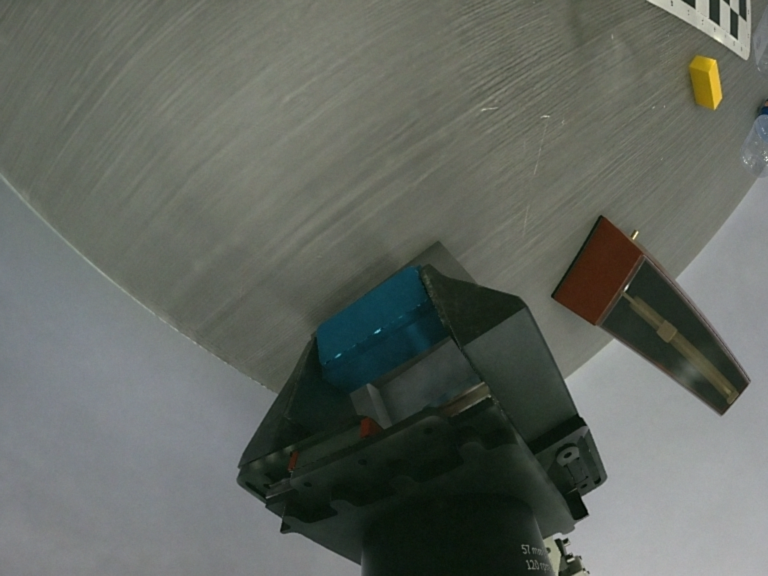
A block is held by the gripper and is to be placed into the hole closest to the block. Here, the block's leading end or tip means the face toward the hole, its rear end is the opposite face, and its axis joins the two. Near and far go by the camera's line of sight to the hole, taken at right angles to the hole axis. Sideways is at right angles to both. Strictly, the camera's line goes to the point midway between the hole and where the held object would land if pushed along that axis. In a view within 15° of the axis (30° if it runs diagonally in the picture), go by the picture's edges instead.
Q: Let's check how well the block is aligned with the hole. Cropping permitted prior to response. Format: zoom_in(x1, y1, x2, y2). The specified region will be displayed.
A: zoom_in(270, 190, 530, 450)
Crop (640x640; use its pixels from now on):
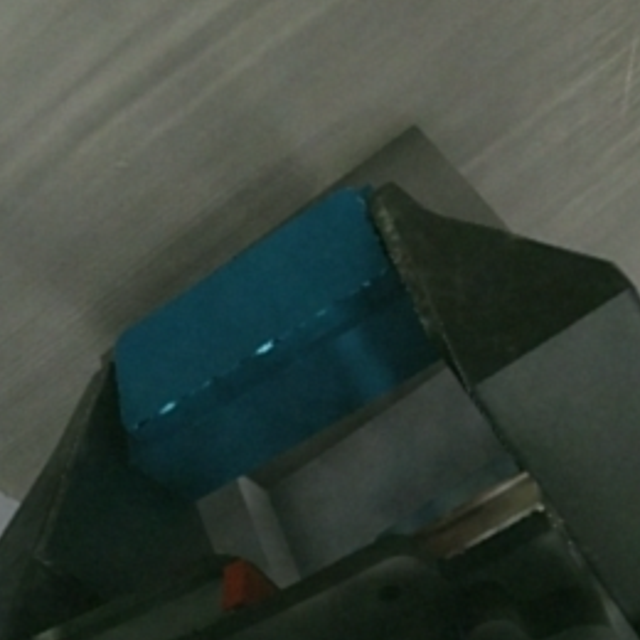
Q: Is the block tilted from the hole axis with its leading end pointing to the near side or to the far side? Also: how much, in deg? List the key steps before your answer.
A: Leading end at (304, 371)
20 mm back along its center line: (249, 318)
If it were straight, that would be at (251, 321)
The difference has a component of 3.6 px to the far side
At about 3.57 px/mm, that's 3.6 / 3.57 = 1.0 mm
Its rear end leans asin(1.0 / 20) = 3° that way, so its leading end points to the near side
Answer: near side, 3°
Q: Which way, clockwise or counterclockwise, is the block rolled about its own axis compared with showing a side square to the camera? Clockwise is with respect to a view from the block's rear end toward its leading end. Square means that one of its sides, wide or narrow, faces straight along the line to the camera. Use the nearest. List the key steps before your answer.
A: Across its leading end, its midline runs from (181, 445) to (438, 288)
Square to the camera, that would run from (196, 482) to (411, 259)
So it's rolled about 21° clockwise
Answer: clockwise
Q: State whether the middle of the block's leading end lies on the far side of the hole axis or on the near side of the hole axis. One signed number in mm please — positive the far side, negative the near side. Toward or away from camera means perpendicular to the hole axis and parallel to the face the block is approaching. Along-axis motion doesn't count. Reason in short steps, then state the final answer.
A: Leading end at (304, 371), hole at (383, 444)
Gap along the axis ≈ 19.0 mm
Pushed straight in, it lands at (347, 411)
Its miss has a component of 48.5 px to the far side
Scale that way ≈ 3.69 px/mm
Offset = 48.5 / 3.69 = 13.1 mm
Answer: 13.1
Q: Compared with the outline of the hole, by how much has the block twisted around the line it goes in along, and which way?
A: Clockwise, 6°.
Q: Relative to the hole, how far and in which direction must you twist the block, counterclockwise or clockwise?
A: Twist it 6° counterclockwise.
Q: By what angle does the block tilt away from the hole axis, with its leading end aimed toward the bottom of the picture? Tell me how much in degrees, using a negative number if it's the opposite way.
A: 0
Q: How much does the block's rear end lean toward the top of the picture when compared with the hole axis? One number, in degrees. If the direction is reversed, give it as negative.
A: 0
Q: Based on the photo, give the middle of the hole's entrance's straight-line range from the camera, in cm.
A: 18.1 cm
